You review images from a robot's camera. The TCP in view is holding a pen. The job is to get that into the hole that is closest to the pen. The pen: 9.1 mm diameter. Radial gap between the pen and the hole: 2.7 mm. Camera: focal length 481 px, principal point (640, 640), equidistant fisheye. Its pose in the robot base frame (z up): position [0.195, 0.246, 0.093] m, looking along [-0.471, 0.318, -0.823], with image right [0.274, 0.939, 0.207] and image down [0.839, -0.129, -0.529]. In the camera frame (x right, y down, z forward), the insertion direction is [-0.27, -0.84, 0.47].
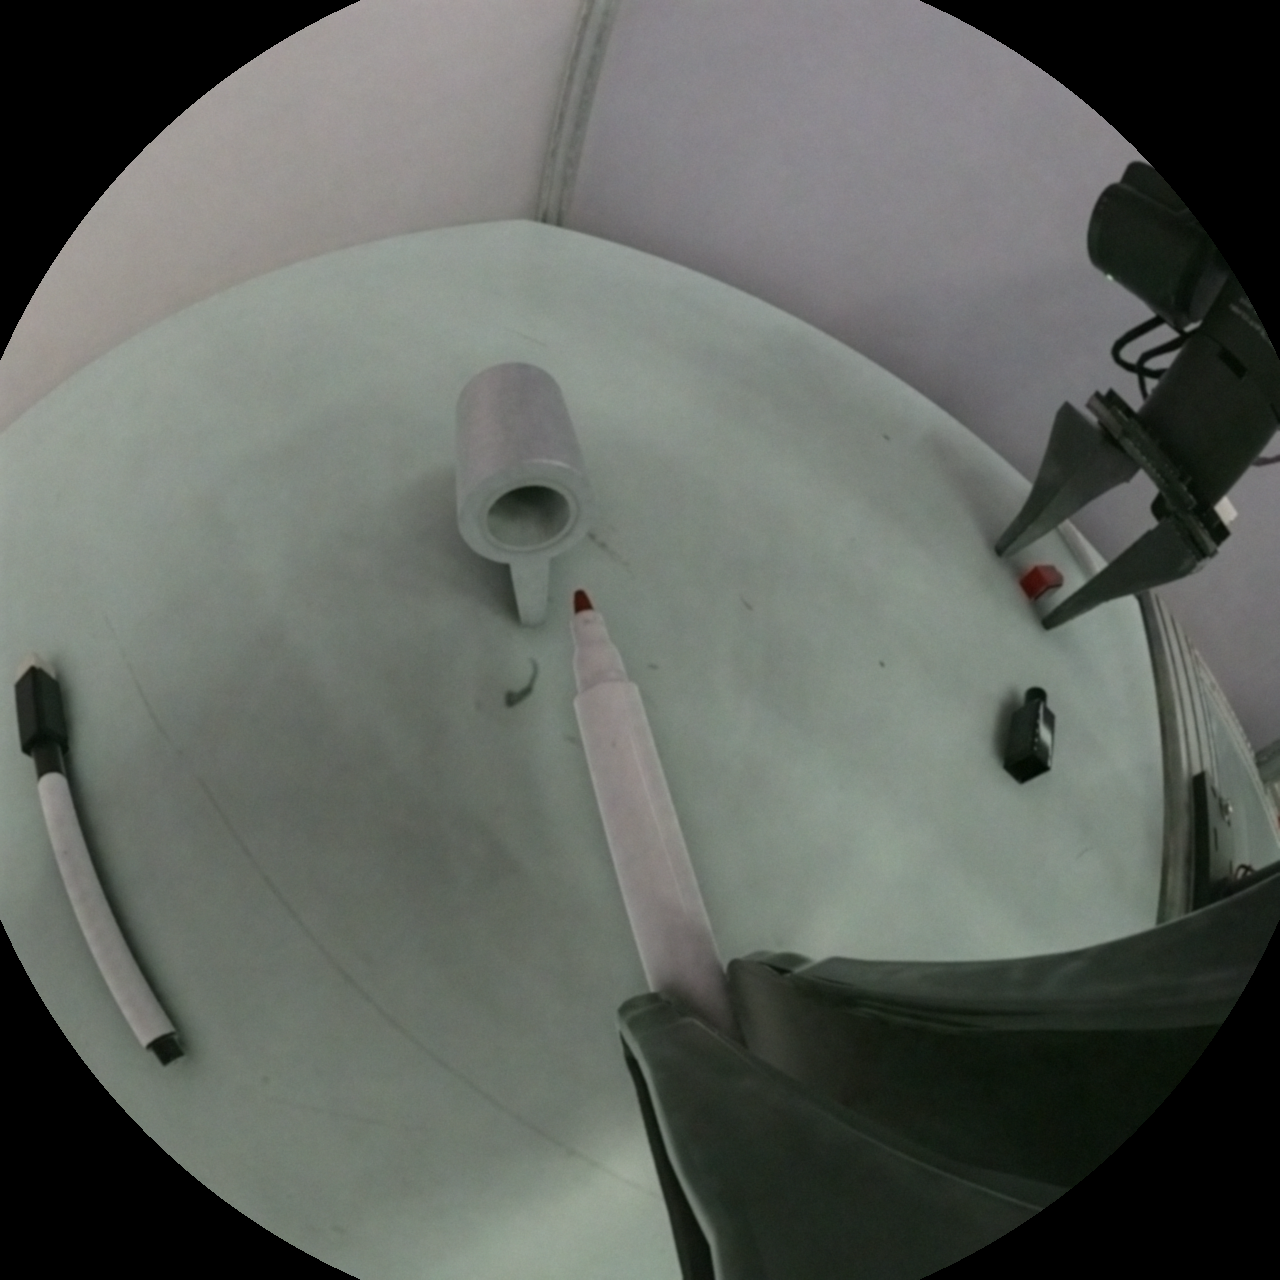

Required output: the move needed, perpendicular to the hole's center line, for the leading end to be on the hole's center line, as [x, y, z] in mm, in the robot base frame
[0.0, -6.0, 2.4]

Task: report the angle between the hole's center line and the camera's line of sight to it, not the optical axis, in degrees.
44

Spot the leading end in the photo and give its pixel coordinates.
(579, 591)

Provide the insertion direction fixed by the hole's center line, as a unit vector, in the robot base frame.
[-1.00, 0.00, 0.00]

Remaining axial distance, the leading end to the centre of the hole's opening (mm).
15.1 mm

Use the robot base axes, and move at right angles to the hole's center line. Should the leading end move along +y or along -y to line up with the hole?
-y

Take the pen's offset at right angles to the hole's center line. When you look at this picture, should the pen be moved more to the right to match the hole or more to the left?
left

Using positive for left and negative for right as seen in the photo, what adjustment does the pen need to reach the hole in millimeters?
+5.4 mm

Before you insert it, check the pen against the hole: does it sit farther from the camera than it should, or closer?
Farther

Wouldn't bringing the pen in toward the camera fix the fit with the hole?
Yes

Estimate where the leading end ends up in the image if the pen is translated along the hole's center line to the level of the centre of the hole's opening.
(561, 524)

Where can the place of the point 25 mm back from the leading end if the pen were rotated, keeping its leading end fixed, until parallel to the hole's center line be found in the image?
(619, 739)

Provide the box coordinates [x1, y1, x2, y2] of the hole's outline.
[486, 485, 570, 546]

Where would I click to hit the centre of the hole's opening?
(528, 517)

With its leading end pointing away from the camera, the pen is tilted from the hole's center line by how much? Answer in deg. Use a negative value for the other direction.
0

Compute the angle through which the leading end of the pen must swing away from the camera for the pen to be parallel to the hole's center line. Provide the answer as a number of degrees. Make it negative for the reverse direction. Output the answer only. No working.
0

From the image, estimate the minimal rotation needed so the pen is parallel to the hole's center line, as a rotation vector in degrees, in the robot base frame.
[0, 0, 0]

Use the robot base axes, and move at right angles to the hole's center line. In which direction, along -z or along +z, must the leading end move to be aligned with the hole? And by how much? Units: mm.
2.4 mm +z
